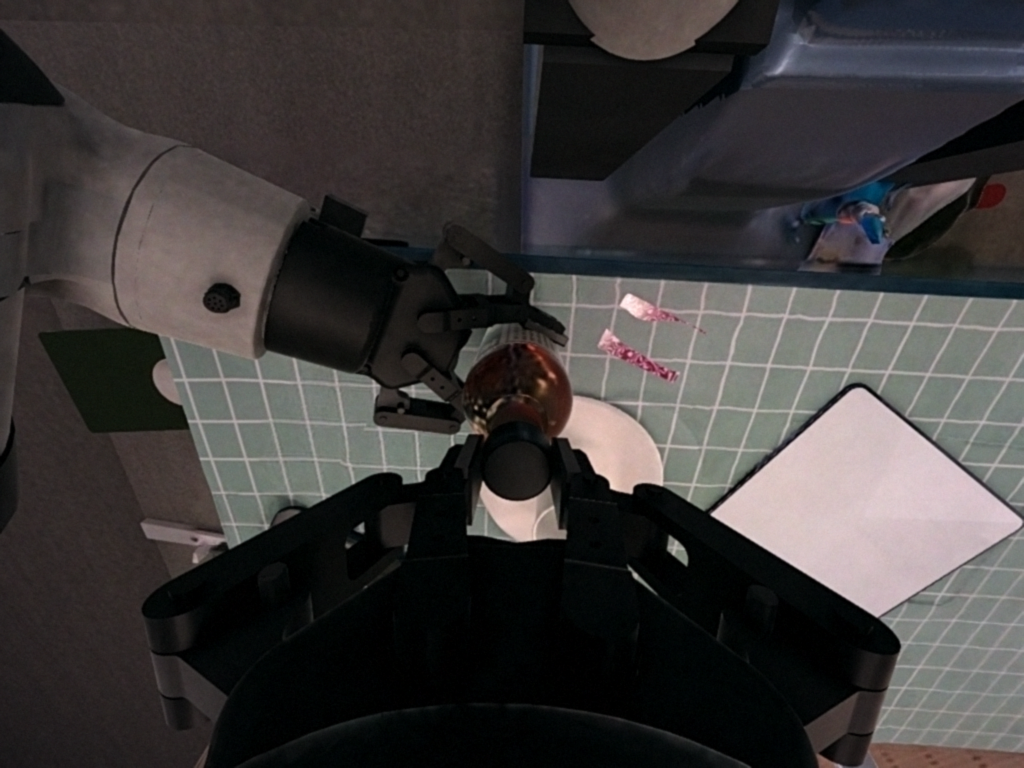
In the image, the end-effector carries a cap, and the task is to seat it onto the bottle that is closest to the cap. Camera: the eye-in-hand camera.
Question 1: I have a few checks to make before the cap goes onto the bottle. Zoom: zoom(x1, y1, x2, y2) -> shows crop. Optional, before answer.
zoom(450, 390, 580, 520)
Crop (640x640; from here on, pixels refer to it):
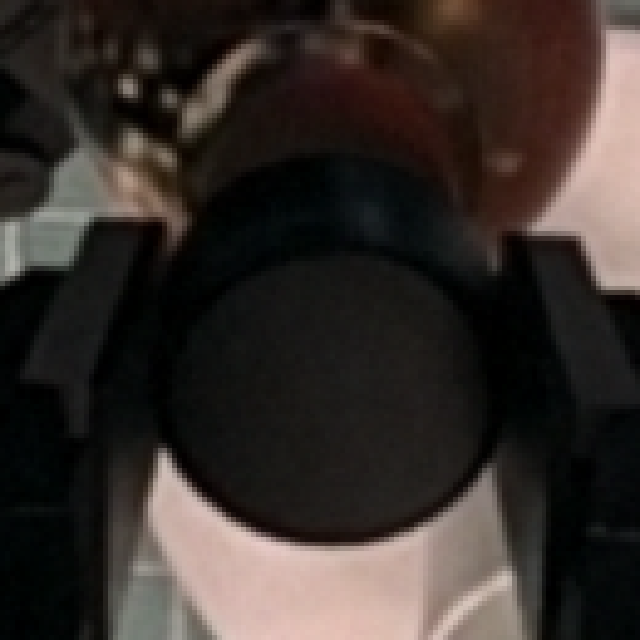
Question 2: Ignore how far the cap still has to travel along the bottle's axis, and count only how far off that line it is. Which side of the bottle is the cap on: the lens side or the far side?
the far side
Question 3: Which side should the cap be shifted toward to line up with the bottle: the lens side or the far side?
the lens side
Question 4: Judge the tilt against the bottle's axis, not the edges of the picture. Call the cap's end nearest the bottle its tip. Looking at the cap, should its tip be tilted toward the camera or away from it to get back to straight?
toward
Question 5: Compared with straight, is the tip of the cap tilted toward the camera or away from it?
The tip is tilted 4° away from the camera.
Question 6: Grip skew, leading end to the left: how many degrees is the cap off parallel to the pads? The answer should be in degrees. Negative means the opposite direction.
1
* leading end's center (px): (330, 305)
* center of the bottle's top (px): (326, 240)
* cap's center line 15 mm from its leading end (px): (329, 392)
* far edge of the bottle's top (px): (324, 356)
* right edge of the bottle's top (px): (463, 243)
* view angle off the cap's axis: 28°
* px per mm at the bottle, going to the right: 10.8
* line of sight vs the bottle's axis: 30°
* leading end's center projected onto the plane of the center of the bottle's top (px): (330, 286)
